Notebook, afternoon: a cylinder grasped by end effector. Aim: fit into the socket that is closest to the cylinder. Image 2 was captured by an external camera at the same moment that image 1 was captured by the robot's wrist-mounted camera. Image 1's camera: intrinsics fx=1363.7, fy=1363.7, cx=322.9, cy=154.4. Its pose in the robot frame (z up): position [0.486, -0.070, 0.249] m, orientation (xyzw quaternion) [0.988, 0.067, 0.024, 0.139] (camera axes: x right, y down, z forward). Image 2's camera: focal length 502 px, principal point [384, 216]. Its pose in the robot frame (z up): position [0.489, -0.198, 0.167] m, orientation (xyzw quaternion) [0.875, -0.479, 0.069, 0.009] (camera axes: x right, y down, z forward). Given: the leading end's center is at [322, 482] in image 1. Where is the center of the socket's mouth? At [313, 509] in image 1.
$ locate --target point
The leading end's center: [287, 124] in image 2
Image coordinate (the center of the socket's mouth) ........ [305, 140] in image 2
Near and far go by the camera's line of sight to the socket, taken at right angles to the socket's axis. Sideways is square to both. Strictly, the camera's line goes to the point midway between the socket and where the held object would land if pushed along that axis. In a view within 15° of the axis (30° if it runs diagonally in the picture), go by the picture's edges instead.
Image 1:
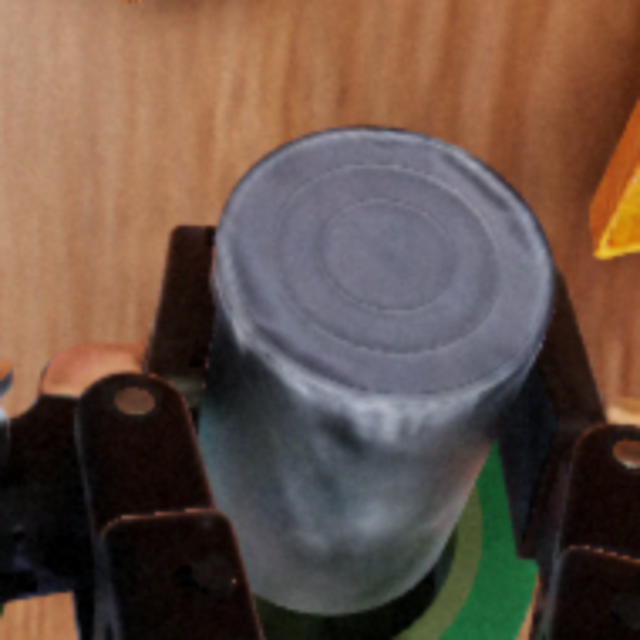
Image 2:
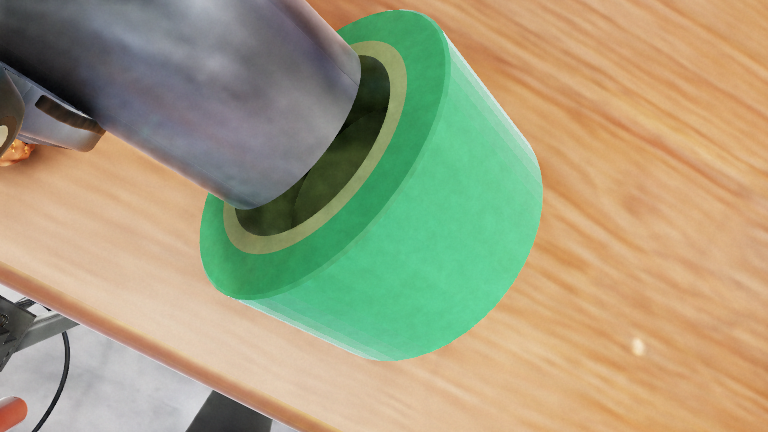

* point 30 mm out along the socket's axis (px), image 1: [339, 420]
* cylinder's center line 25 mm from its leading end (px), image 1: [345, 402]
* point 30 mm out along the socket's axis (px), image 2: [188, 47]
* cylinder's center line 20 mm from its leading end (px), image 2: [210, 63]
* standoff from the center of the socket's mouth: 4.4 mm
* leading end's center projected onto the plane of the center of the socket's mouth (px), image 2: [302, 136]
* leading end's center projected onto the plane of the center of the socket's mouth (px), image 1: [319, 494]

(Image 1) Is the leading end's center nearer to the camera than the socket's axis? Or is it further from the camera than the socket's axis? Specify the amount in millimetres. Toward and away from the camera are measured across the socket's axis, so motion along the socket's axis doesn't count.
2.7 mm further

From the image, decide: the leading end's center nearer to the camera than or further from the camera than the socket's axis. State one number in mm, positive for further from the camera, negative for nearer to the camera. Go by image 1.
2.7

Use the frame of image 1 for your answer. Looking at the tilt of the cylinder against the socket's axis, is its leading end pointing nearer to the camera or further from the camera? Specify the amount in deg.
2 degrees nearer

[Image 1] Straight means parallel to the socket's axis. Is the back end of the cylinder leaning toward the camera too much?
No
